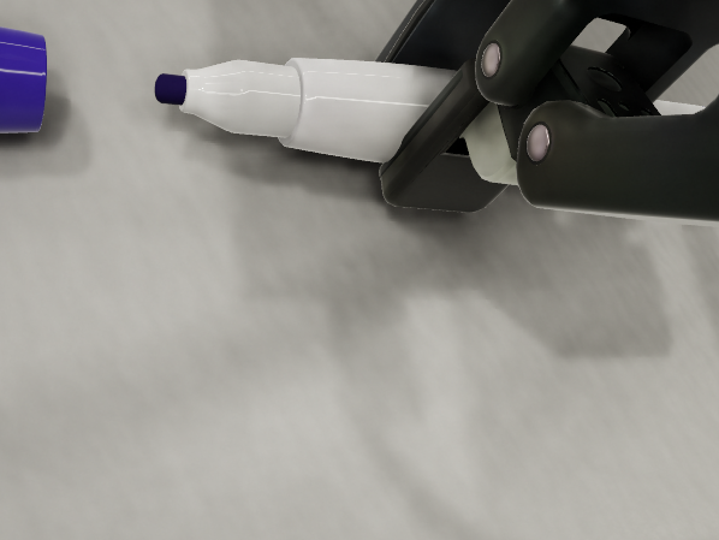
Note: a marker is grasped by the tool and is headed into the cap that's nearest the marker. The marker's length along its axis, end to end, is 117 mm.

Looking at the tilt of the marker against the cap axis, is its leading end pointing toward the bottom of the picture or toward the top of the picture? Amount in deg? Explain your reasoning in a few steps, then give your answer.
Leading end at [152, 87]
30 mm back along its center line: [337, 107]
If it were straight, that would be at [337, 103]
The difference has a component of 4.0 px toward the bottom of the picture
At about 5.77 px/mm, that's 4.0 / 5.77 = 0.7 mm
Its back end leans asin(0.7 / 30) = 1° that way, so its leading end points toward the top of the picture
=> up, 1 deg
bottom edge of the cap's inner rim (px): [38, 125]
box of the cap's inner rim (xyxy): [35, 42, 46, 125]
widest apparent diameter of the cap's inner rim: 83 px
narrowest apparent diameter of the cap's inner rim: 10 px
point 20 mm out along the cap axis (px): [181, 95]
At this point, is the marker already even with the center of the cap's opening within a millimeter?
no
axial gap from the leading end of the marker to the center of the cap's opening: 15.0 mm
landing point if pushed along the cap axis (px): [43, 77]
